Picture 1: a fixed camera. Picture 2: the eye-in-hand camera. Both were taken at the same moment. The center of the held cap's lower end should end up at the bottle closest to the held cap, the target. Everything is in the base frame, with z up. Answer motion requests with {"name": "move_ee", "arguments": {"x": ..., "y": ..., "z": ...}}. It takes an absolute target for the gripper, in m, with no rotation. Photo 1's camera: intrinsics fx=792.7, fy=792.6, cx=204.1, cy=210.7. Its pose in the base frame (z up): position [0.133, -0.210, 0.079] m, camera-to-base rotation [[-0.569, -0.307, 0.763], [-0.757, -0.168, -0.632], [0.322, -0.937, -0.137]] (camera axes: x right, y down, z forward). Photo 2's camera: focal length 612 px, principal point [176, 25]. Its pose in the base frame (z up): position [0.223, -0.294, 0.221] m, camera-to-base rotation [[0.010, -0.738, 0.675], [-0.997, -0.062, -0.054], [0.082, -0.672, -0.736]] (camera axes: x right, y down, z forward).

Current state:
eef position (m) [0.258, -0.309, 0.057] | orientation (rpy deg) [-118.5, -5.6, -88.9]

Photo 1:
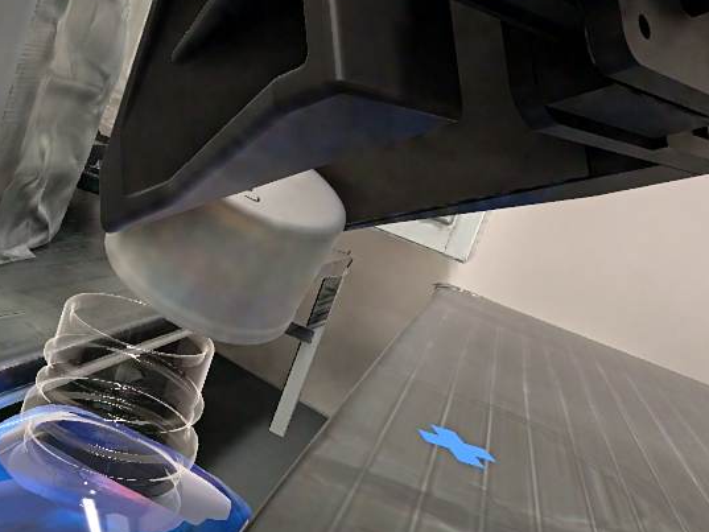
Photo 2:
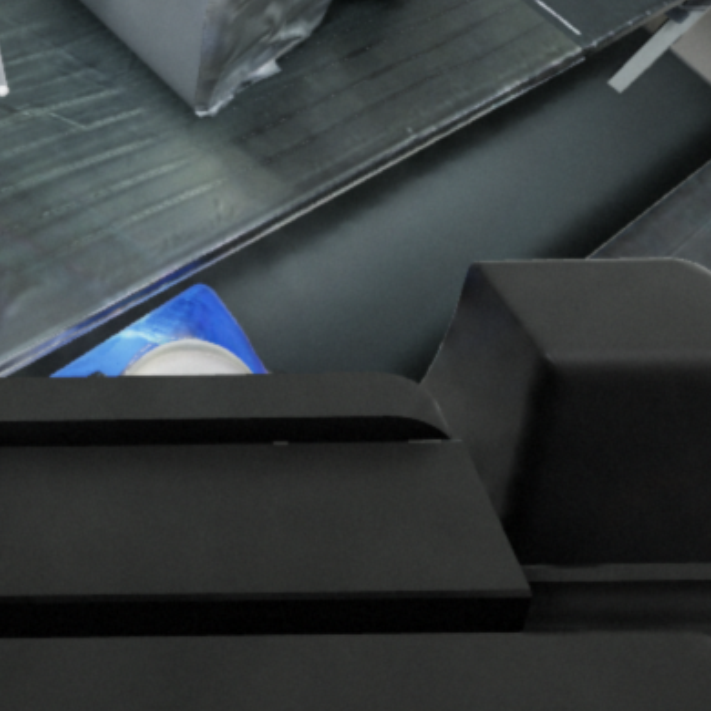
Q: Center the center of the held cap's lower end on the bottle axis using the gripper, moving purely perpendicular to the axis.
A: {"name": "move_ee", "arguments": {"x": 0.268, "y": -0.307, "z": 0.057}}
